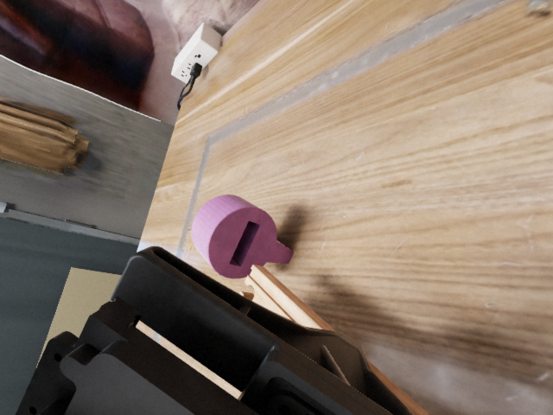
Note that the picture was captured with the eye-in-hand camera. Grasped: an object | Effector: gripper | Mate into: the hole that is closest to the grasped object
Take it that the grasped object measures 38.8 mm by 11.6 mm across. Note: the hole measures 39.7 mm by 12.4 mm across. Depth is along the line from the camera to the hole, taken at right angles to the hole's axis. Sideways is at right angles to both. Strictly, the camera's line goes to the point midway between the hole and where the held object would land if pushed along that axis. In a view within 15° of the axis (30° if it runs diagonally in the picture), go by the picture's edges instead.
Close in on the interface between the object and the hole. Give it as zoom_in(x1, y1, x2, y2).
zoom_in(150, 160, 320, 330)
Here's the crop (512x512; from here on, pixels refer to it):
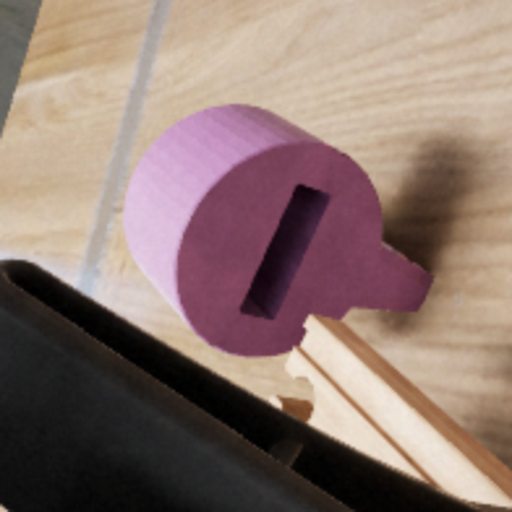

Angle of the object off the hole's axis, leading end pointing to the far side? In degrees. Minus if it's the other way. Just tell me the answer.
-1

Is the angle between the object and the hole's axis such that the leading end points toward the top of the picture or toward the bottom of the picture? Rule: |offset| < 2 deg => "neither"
neither
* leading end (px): (294, 382)
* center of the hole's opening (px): (285, 253)
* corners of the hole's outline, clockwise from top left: (297, 182), (332, 195), (274, 321), (238, 312)
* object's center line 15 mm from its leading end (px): (322, 412)
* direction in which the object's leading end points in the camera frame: [-0.54, -0.30, 0.78]
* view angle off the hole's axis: 36 deg
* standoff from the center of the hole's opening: 24.8 mm
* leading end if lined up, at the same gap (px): (329, 289)
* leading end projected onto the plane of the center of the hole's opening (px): (253, 339)
